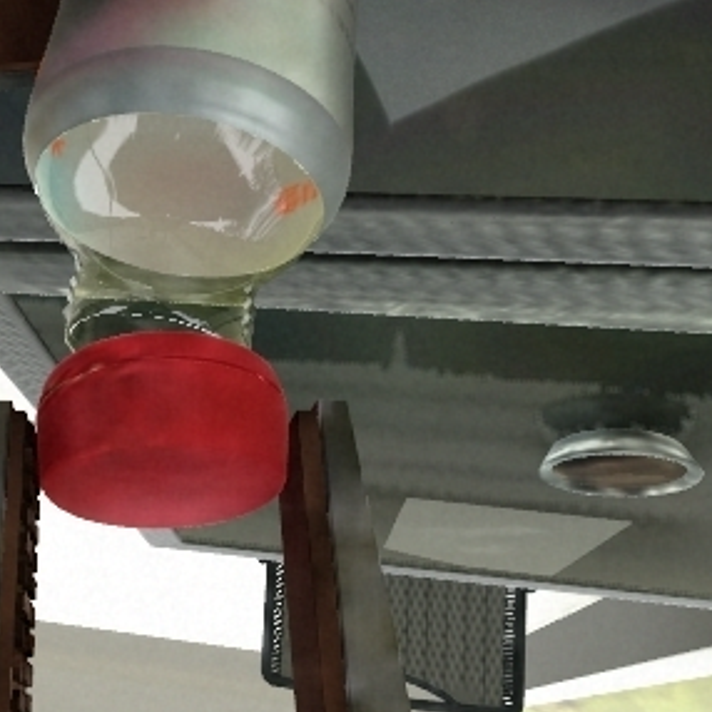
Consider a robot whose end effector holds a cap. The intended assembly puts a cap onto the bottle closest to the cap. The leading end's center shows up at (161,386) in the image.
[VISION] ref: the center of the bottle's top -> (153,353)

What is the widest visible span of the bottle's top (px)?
180 px
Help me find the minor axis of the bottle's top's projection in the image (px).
69 px
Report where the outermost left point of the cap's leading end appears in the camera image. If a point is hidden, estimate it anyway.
(44,384)
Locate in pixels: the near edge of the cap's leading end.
(169,325)
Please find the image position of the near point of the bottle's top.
(159,314)
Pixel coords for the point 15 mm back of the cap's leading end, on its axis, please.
(163,474)
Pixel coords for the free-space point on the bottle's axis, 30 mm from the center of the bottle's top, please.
(123,536)
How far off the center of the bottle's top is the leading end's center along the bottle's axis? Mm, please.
5.6 mm
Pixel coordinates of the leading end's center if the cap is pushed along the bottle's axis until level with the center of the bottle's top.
(166,354)
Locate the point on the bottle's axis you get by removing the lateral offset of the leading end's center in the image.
(148,384)
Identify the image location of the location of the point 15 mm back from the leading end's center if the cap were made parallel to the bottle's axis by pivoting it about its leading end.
(147,476)
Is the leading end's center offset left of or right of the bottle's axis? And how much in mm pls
right, 2.1 mm
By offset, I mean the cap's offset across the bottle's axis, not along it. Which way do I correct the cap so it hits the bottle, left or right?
left
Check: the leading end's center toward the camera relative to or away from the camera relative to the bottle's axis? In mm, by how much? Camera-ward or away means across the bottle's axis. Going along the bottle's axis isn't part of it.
toward, 0.3 mm
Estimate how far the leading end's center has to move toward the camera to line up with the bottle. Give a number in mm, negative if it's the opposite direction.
-0.3
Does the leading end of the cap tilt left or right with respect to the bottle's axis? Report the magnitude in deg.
left, 9 degrees
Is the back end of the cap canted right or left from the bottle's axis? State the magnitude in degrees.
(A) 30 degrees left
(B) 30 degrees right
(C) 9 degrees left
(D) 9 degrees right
D
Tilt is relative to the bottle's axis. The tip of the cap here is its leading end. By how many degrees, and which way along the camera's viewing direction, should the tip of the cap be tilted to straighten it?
7° toward the camera
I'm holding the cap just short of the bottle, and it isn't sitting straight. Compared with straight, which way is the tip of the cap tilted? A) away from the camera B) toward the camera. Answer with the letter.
A
